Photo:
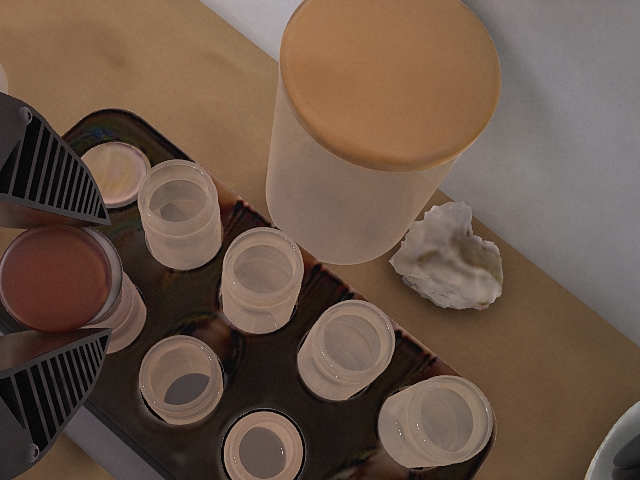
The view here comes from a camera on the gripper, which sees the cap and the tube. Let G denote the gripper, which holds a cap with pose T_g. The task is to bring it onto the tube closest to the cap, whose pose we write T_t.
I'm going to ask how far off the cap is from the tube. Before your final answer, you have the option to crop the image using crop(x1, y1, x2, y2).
crop(0, 160, 230, 390)
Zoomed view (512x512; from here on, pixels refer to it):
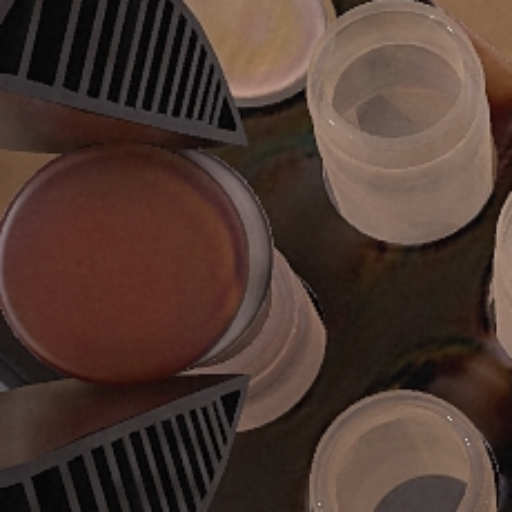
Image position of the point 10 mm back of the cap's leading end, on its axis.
(131, 261)
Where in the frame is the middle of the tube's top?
(198, 297)
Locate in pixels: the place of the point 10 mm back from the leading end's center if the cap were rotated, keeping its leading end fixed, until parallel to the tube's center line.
(132, 234)
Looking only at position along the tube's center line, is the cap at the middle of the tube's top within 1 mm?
no
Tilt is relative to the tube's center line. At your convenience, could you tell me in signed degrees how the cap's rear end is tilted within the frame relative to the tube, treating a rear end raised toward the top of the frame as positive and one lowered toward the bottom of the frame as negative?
-20°
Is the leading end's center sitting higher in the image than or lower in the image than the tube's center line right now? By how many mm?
3 mm lower
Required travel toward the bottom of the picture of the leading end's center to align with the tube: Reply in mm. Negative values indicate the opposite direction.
-3
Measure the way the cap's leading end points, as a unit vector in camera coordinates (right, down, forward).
[-0.14, 0.01, 0.99]
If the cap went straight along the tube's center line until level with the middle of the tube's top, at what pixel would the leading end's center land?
(200, 317)
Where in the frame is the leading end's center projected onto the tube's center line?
(150, 235)
